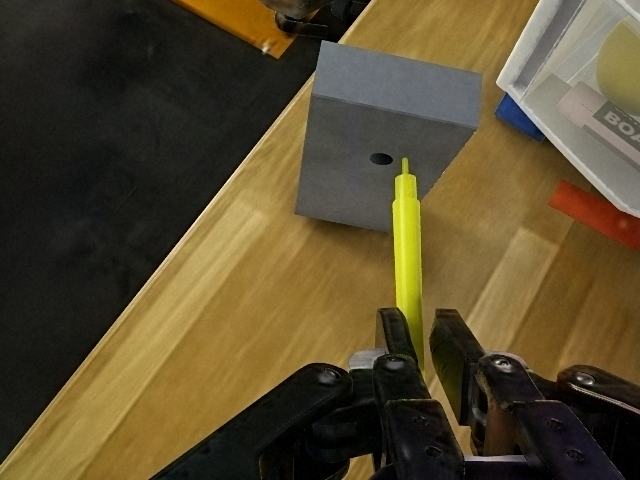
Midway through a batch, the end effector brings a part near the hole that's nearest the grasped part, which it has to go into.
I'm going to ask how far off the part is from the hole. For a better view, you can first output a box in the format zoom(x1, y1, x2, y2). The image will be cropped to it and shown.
zoom(330, 80, 500, 250)
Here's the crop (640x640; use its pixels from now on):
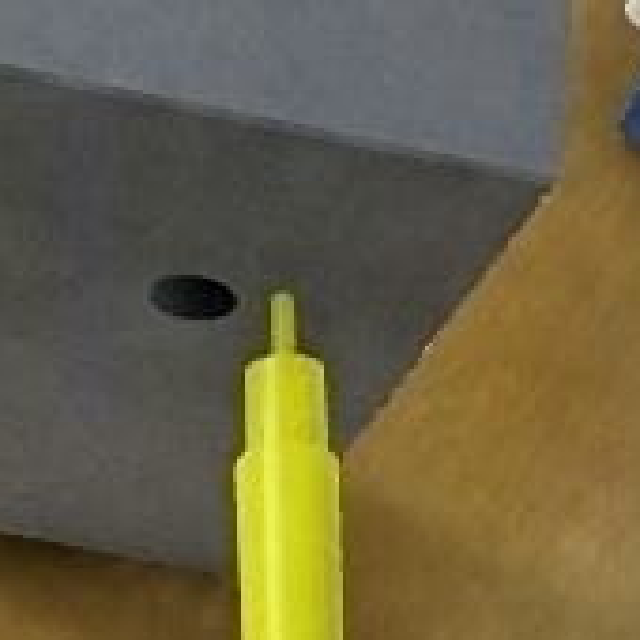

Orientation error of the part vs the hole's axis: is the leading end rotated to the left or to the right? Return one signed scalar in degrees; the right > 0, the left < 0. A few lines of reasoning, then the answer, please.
Leading end at (281, 293)
30 mm back along its center line: (290, 547)
If it were straight, that would be at (251, 544)
The difference has a component of 38.3 px to the right
At about 9.69 px/mm, that's 38.3 / 9.69 = 4.0 mm
Its tail end leans asin(4.0 / 30) = 8° that way, so its leading end points to the left
So: -8

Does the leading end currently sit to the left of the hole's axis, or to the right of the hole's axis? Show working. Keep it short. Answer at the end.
Leading end at (281, 293), hole at (192, 298)
Gap along the axis ≈ 7.0 mm
Pushed straight in, it lands at (288, 238)
Its miss has a component of 87.3 px to the right
Scale that way ≈ 8.71 px/mm
Offset = 87.3 / 8.71 = 10.0 mm
So: Right

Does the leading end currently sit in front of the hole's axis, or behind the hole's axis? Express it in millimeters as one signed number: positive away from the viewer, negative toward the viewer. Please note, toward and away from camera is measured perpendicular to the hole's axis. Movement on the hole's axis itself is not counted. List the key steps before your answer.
Leading end at (281, 293), hole at (192, 298)
Gap along the axis ≈ 7.0 mm
Pushed straight in, it lands at (288, 238)
Its miss has a component of 69.2 px toward the viewer
Scale that way ≈ 4.5 px/mm
Offset = 69.2 / 4.5 = 15.4 mm
So: -15.4

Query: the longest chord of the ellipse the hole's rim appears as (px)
89 px

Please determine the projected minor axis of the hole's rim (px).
44 px

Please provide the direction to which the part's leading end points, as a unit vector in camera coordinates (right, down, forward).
[0.03, -0.94, 0.34]

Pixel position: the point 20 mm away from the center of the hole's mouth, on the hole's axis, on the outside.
(171, 448)
